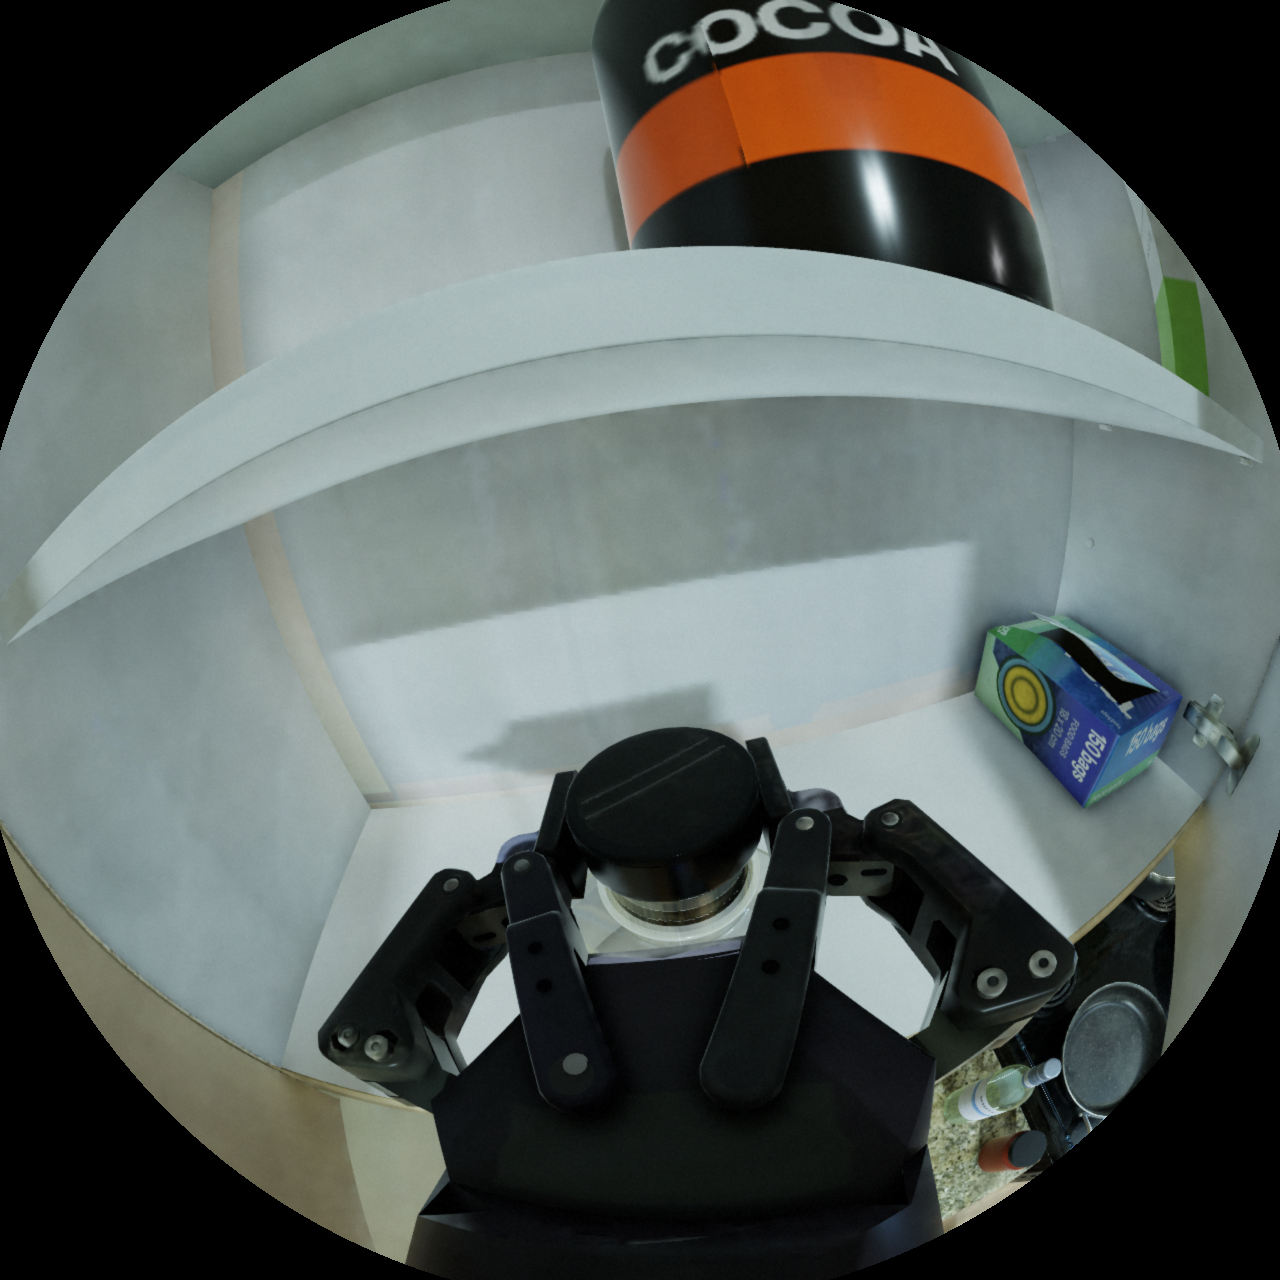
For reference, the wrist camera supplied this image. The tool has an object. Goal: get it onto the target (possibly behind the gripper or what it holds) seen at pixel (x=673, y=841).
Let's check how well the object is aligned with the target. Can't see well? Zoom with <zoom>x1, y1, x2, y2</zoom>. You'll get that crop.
<zoom>520, 670, 780, 930</zoom>
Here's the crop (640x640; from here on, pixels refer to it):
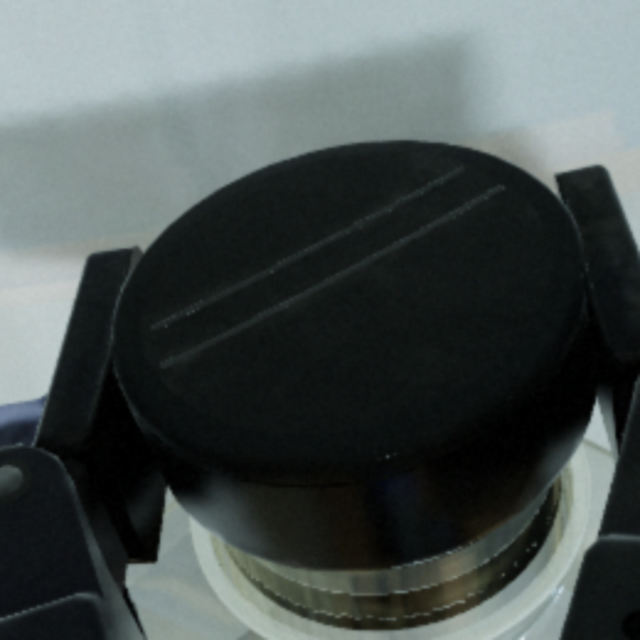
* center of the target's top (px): (377, 421)
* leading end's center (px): (372, 390)
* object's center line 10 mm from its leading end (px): (357, 334)
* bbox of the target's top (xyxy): [191, 290, 567, 581]
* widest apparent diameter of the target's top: 379 px
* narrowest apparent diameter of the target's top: 286 px
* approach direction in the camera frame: [0.15, 0.89, 0.43]
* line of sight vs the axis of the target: 38.9 deg
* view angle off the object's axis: 43.7 deg
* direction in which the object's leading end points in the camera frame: [0.22, 0.90, 0.38]
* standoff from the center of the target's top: 9 mm
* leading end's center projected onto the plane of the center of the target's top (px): (379, 435)
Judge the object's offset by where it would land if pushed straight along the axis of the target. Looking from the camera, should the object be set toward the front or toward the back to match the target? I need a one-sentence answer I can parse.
It should be set toward the back.
